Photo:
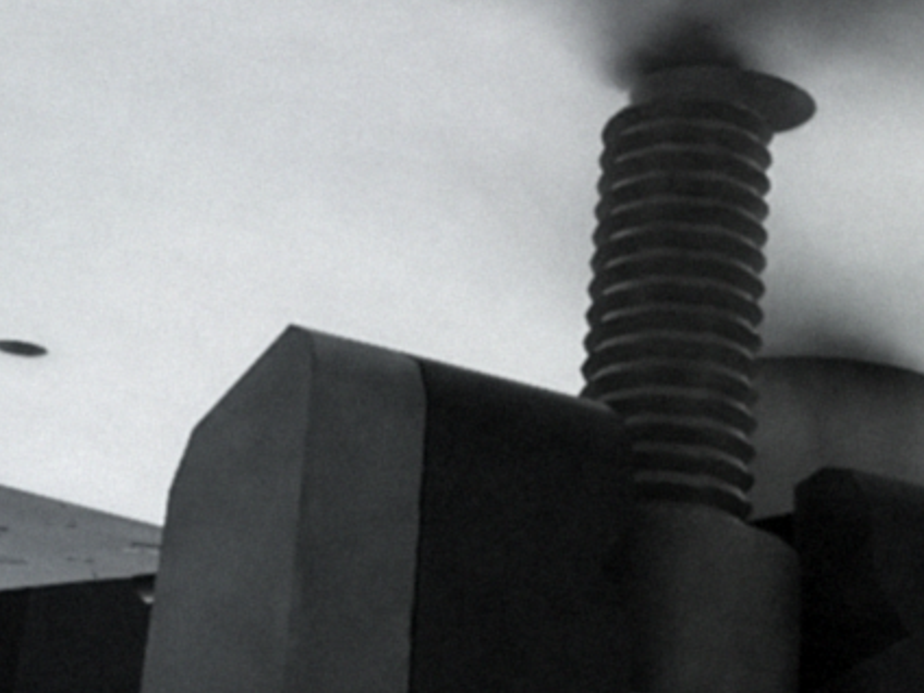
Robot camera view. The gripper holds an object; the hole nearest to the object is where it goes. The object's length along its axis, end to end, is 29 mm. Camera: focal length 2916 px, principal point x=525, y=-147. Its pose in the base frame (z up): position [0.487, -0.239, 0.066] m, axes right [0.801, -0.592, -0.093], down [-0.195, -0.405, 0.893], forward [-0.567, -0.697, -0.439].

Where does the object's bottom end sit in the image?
x=687, y=127
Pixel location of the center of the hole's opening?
x=721, y=104
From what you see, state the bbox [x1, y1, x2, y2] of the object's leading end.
[602, 89, 773, 162]
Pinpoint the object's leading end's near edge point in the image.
x=690, y=89
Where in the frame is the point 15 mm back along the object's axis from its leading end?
x=666, y=430
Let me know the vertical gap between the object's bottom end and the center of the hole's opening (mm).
1.9
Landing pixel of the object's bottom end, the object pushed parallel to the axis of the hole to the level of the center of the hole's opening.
x=690, y=89
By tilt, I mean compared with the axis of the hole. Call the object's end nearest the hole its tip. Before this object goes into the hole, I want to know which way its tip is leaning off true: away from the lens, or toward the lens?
Away from the lens
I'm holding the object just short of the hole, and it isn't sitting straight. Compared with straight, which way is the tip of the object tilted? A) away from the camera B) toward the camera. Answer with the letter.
A
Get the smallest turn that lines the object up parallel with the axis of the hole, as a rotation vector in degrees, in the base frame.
[3, -2, 0]
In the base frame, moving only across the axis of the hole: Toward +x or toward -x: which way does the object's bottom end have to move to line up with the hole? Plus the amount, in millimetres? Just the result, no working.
0.3 mm +x
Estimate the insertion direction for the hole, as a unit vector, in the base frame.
[0.00, 0.00, -1.00]
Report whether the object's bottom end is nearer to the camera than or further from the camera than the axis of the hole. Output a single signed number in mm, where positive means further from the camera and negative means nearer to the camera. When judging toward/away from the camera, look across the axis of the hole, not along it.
-1.7
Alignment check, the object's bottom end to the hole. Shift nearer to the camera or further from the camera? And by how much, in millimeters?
1.7 mm further
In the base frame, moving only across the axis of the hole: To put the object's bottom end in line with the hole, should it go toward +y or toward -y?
-y
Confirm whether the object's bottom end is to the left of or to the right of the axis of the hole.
left
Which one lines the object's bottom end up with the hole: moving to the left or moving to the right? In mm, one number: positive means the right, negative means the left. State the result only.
1.5
